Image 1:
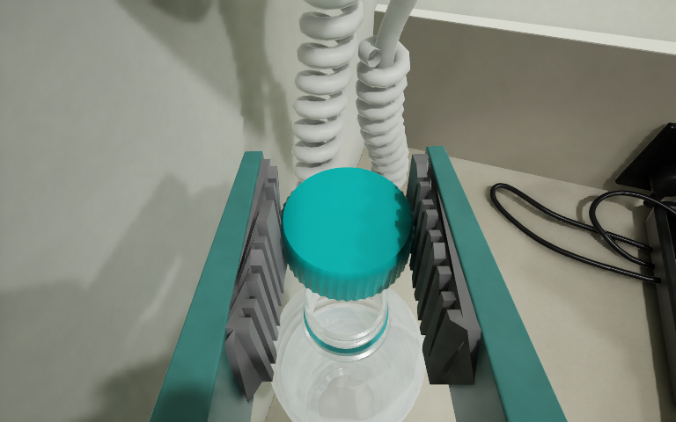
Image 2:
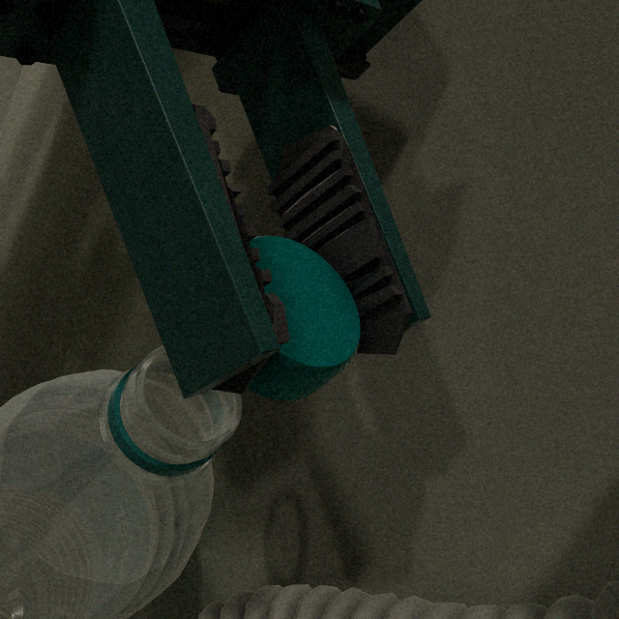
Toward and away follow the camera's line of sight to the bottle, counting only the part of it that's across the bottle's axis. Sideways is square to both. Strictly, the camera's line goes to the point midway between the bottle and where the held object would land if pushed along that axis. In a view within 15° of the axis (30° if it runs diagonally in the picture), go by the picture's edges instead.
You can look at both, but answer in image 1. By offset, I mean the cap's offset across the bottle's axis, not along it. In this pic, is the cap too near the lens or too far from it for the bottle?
Too far

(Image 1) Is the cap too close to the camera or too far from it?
Too far

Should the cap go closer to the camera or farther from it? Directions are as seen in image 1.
Closer
